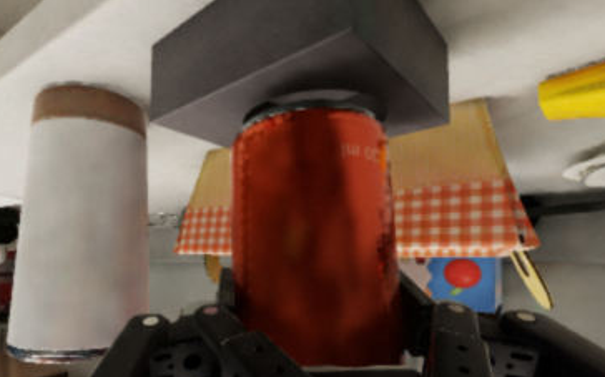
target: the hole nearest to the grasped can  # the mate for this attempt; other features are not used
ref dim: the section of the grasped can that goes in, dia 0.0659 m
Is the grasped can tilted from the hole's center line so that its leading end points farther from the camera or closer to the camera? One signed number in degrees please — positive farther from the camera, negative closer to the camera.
4

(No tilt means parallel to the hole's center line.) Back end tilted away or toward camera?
toward

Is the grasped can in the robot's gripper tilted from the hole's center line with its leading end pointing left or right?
Left

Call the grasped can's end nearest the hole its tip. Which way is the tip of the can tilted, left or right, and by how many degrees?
Left, 3 degrees

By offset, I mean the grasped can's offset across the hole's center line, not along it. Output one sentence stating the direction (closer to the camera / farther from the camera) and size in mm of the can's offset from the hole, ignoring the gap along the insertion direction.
The can is 18.3 mm closer to the camera.

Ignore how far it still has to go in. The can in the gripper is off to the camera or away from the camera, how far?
To the camera, 18.3 mm.

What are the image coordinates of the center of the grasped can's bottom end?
(304, 128)

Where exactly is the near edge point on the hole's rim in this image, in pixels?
(313, 90)

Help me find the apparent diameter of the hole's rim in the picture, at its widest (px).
145 px

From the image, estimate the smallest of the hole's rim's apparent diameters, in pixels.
54 px

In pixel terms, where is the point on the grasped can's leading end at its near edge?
(303, 96)

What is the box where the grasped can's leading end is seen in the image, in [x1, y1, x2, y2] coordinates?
[242, 95, 370, 152]

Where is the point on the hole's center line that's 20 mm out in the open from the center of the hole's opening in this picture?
(312, 163)

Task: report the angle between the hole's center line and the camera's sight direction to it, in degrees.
69°

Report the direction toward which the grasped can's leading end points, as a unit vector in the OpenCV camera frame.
[-0.02, -0.99, 0.15]

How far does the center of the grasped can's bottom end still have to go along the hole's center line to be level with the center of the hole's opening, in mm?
9.6 mm

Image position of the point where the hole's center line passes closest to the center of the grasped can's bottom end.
(312, 141)

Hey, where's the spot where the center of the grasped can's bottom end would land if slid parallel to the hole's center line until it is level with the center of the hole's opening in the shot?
(304, 107)

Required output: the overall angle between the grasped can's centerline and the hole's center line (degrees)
5°
